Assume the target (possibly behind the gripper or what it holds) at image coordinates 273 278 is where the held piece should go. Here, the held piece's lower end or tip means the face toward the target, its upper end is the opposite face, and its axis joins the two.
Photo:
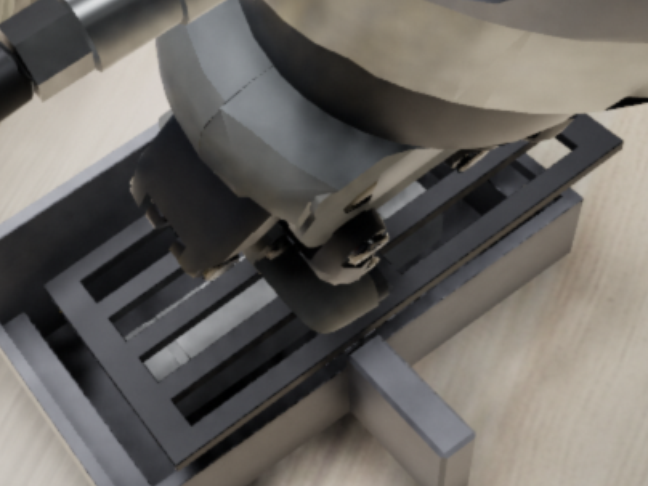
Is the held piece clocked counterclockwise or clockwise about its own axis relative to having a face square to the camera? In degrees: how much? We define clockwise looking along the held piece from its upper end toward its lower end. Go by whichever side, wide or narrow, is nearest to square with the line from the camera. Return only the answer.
29.7 degrees counterclockwise

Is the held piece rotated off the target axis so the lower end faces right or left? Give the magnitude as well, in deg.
3.5 degrees right

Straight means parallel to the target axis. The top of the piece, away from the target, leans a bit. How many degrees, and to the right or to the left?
3.5° to the left

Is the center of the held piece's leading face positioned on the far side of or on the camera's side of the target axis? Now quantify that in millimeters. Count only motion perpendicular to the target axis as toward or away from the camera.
5 mm to the far side

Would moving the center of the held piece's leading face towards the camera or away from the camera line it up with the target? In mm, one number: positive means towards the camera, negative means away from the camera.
5

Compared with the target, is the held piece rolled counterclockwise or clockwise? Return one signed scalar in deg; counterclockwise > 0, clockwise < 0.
-0.8

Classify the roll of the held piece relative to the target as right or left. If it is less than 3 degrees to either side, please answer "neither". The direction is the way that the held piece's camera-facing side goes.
neither

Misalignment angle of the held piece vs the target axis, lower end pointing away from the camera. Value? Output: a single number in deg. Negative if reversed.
1.1

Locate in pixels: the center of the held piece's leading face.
(321, 223)

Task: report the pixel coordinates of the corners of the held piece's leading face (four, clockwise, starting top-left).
(45, 291), (441, 15), (623, 149), (178, 472)

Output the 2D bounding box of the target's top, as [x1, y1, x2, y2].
[152, 188, 396, 375]

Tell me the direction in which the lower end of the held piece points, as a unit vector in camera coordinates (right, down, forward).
[0.28, 0.55, 0.79]

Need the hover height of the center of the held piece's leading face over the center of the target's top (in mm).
15

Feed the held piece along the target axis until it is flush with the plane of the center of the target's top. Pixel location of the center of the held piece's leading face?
(324, 255)

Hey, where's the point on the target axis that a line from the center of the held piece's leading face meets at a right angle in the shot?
(268, 247)
